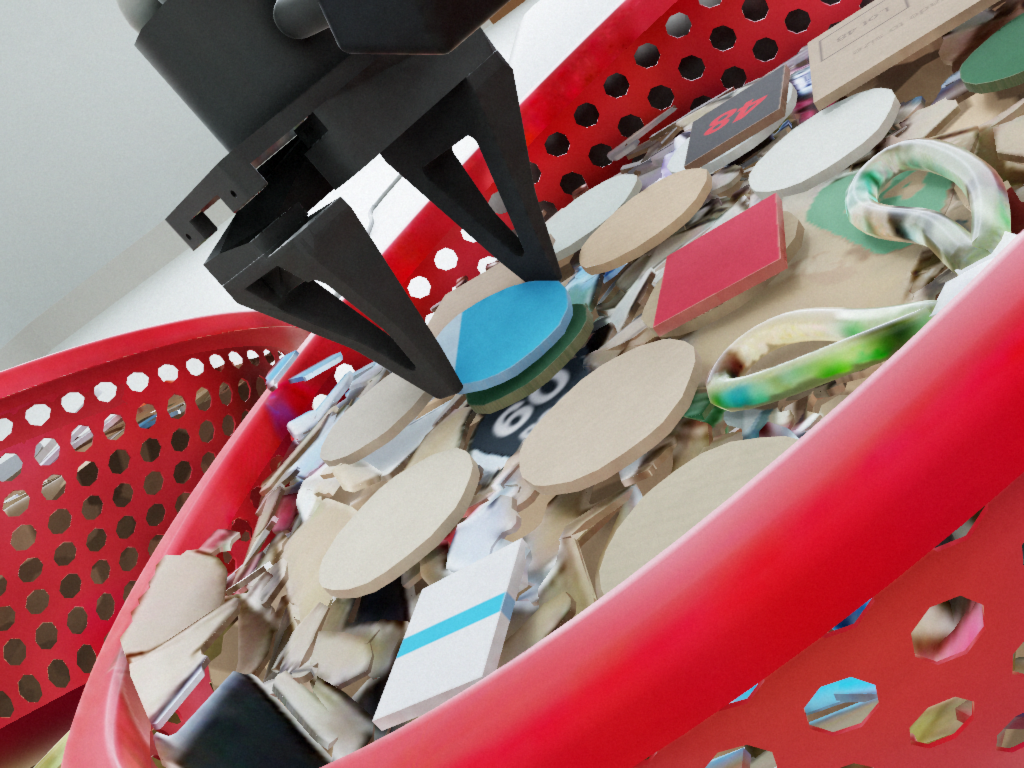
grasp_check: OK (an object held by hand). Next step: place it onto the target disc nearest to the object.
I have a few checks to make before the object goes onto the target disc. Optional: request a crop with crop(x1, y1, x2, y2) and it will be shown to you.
crop(390, 290, 640, 540)
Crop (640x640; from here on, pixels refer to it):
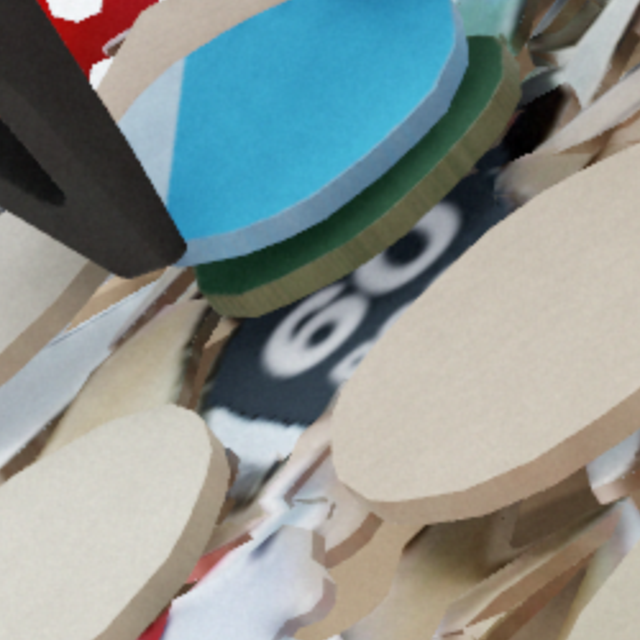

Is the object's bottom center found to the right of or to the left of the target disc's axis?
left

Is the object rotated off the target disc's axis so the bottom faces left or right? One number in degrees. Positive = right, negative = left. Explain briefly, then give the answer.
Bottom at (283, 124)
10 mm back along its center line: (248, 66)
If it were straight, that would be at (238, 68)
The difference has a component of 9.4 px right
At about 7.56 px/mm, that's 9.4 / 7.56 = 1.2 mm
Its rear end leans asin(1.2 / 10) = 7° that way, so its bottom points left
So: -7

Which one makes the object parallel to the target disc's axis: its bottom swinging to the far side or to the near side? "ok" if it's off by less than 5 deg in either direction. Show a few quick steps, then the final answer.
If it were straight, the object would be seen about 73° from end-on
It's seen about 63° from end-on
Its rear end leans 73 - 63 = 10° to the near side, so its bottom points to the far side
So: near side

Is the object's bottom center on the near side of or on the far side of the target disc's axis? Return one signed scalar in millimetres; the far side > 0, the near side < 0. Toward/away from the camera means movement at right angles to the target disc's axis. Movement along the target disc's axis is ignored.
9.1

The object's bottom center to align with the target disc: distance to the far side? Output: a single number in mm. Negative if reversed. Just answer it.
-9.1
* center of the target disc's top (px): (342, 164)
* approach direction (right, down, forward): [0.60, 0.74, 0.32]
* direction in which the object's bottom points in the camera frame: [0.45, 0.75, 0.48]
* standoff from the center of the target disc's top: 6.6 mm
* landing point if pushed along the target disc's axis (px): (312, 161)
